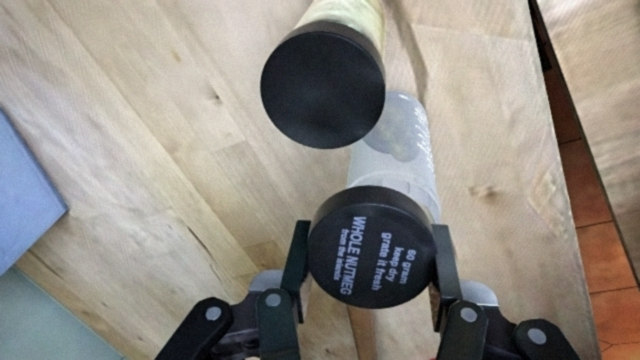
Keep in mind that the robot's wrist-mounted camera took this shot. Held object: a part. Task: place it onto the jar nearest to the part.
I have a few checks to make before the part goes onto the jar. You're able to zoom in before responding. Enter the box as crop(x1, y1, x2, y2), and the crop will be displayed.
crop(240, 60, 500, 320)
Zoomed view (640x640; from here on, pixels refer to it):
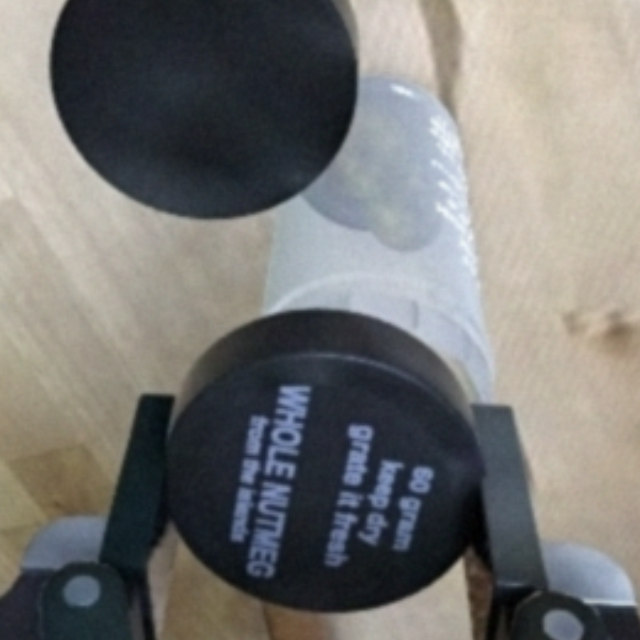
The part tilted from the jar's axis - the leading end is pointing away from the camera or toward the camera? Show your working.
If it were straight, the part would be seen about 44° from end-on
It's seen about 35° from end-on
Its tail end leans 44 - 35 = 9° toward the camera, so its leading end points away from the camera
Answer: away
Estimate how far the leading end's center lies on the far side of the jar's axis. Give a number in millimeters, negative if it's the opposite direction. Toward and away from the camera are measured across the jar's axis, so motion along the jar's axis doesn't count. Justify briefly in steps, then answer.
Leading end at (320, 442), jar at (367, 414)
Gap along the axis ≈ 18.8 mm
Pushed straight on, it lands at (326, 369)
Its miss has a component of 42.4 px toward the camera
Scale that way ≈ 4.1 px/mm
Offset = 42.4 / 4.1 = 10.3 mm
Answer: -10.3
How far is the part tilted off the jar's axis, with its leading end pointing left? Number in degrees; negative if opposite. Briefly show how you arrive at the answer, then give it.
Leading end at (320, 442)
10 mm back along its center line: (320, 479)
If it were straight, that would be at (316, 486)
The difference has a component of 3.4 px right
At about 6.4 px/mm, that's 3.4 / 6.4 = 0.5 mm
Its tail end leans asin(0.5 / 10) = 3° that way, so its leading end points left
Answer: 3
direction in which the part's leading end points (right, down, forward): [0.11, -0.45, 0.89]
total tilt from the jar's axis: 10 deg
